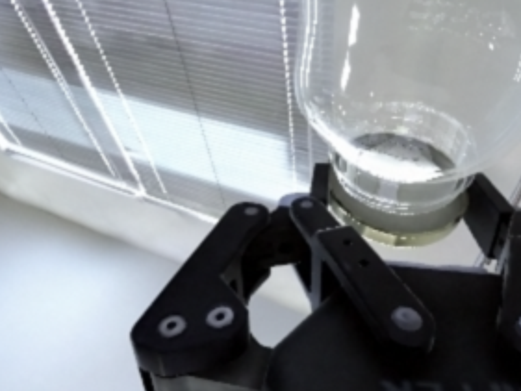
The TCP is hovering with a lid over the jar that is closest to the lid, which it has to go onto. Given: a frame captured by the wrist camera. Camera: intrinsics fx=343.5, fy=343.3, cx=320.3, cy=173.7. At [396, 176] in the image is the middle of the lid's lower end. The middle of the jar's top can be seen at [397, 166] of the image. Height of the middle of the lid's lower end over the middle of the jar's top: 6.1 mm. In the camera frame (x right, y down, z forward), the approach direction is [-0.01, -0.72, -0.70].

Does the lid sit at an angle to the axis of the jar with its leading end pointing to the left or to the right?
right
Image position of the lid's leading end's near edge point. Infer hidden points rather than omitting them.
[385, 232]
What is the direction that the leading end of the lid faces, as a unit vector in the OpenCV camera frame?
[0.07, -0.70, -0.71]
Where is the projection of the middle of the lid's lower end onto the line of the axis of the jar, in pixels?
[395, 175]
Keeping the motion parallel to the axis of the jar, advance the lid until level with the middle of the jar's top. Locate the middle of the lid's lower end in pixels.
[398, 166]
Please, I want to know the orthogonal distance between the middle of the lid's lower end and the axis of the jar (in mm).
1
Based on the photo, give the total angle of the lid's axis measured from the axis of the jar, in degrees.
4
